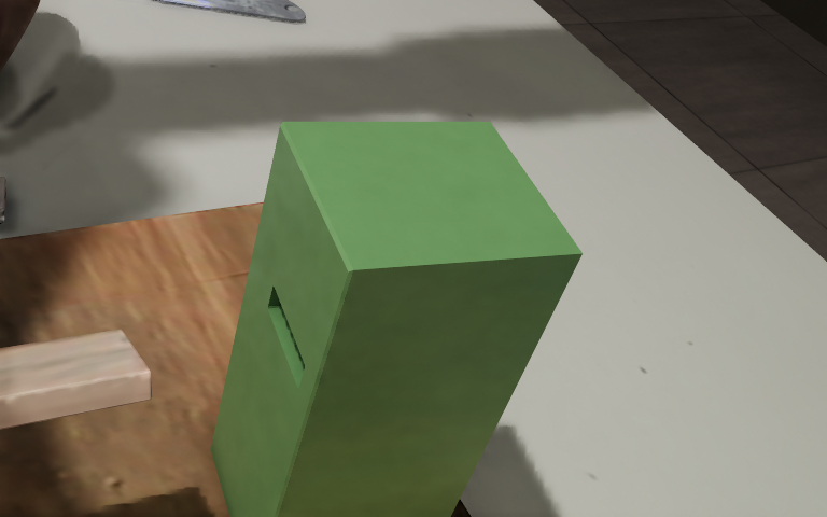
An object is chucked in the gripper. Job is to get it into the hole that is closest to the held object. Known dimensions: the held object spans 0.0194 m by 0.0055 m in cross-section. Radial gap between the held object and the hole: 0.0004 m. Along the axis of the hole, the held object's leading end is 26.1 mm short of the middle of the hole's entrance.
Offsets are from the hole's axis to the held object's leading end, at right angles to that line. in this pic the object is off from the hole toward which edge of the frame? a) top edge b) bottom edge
b

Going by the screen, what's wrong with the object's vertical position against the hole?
It's low

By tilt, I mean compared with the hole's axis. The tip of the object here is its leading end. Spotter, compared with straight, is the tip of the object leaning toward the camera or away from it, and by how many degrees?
Away from the camera, 2°

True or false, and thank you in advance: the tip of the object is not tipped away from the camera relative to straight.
False

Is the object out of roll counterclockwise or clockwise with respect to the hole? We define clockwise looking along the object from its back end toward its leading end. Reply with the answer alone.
Counterclockwise

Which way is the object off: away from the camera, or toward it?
away

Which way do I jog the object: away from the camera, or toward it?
toward

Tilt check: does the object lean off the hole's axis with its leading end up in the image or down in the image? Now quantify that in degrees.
Up, 4°

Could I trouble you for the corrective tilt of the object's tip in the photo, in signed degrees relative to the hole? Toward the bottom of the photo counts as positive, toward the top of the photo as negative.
+4°

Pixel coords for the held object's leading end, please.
(136, 362)

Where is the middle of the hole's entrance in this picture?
(285, 336)

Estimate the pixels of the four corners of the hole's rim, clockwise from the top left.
(273, 284), (305, 366), (298, 390), (267, 308)

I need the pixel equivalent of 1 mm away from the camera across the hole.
1.8

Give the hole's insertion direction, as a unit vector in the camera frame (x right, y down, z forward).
[0.89, -0.06, 0.44]

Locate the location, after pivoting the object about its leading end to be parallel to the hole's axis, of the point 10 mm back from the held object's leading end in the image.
(75, 369)

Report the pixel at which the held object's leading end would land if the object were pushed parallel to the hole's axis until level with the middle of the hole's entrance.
(282, 347)
